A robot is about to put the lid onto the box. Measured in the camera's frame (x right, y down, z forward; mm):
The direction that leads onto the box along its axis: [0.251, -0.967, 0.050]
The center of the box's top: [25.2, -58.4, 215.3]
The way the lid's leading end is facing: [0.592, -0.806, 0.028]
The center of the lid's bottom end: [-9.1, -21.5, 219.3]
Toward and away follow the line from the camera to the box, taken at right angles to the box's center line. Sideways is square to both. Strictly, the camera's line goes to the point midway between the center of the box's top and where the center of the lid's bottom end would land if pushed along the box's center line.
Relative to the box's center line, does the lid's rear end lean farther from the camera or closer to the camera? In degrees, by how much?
Farther, 1°

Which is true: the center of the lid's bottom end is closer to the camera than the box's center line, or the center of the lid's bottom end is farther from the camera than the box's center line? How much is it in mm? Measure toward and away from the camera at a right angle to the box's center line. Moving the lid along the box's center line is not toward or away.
Farther, 6.5 mm

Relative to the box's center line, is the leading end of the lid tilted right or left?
Right

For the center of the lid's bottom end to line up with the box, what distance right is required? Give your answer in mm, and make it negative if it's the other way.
+23.9
